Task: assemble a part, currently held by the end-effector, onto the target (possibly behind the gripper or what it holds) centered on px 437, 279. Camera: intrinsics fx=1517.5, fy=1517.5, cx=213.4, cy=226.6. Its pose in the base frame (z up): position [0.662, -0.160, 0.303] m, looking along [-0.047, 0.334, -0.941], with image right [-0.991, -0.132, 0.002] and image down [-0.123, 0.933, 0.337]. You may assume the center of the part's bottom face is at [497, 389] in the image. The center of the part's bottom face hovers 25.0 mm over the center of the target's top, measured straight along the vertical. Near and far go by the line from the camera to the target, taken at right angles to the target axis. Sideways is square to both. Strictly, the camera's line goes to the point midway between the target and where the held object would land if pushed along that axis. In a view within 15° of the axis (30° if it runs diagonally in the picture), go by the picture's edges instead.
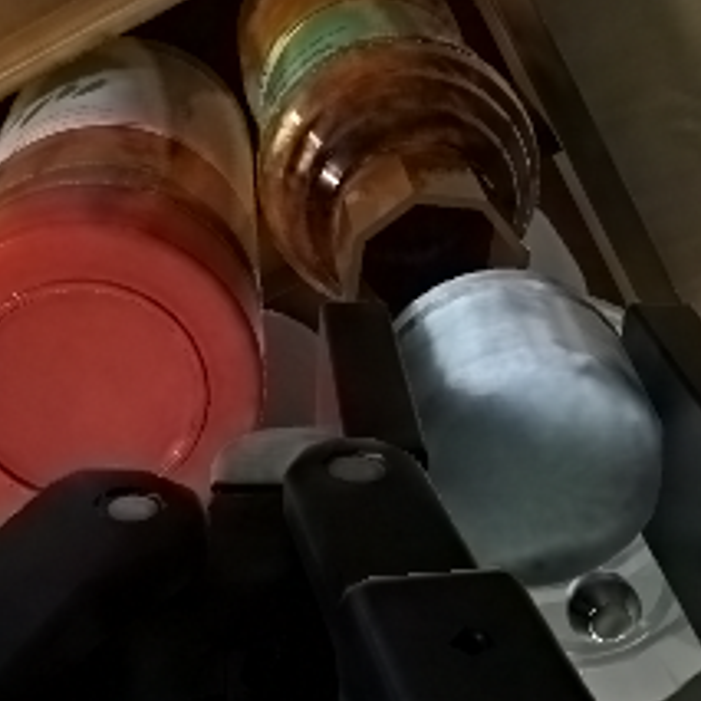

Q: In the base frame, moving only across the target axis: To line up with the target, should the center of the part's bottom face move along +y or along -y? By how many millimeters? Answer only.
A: -y, 3 mm
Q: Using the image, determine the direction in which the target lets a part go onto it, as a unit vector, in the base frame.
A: [0.00, 0.00, -1.00]
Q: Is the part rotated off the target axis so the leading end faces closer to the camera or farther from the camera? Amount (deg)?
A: Farther, 0.7 degrees
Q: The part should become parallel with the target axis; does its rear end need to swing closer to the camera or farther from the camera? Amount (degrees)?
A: Farther, 0.7 degrees
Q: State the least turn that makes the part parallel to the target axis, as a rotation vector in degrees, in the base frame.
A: [-1, 0, 0]
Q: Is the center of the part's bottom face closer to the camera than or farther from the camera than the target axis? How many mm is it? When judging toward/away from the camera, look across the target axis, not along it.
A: Farther, 5 mm
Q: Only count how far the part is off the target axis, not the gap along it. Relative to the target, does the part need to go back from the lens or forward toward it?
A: Forward toward the lens, 5 mm.
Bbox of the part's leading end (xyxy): [367, 267, 627, 505]
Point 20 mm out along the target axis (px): [461, 343]
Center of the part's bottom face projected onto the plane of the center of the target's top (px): [462, 304]
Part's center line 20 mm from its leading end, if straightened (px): [532, 477]
